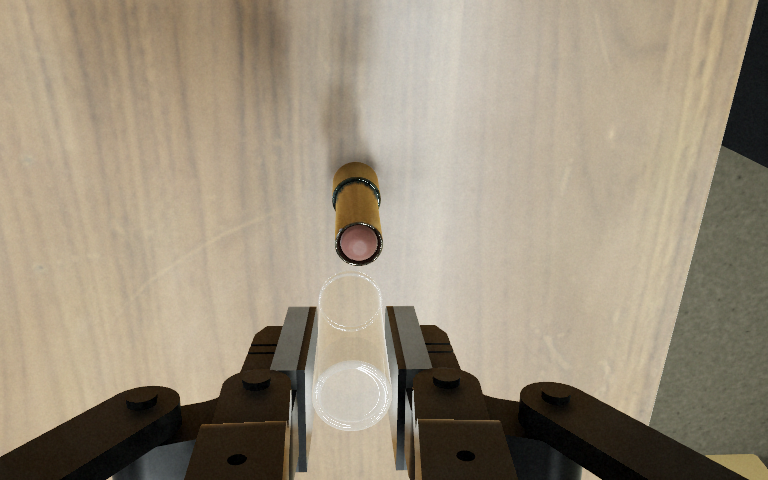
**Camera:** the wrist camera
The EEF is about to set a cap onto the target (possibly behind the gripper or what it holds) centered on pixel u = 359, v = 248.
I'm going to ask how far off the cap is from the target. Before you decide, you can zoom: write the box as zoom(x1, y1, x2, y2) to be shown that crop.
zoom(250, 170, 450, 370)
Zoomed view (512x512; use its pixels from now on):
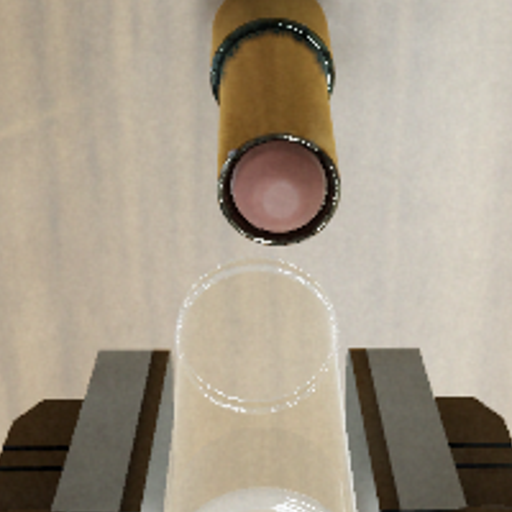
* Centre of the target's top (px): (279,201)
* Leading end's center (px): (256,329)
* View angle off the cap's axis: 24 degrees
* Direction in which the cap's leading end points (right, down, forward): [-0.06, -0.31, 0.95]
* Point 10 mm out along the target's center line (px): (281,238)
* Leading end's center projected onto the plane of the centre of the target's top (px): (255,271)
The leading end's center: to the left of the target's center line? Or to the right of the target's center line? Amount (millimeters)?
Left, 3 mm
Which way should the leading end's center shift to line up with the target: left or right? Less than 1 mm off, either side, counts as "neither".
Right
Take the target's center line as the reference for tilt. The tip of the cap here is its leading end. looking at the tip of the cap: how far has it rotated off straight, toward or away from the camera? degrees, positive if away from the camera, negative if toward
+5°
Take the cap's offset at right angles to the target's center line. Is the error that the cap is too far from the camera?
Yes
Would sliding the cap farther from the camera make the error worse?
Yes
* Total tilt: 5 degrees
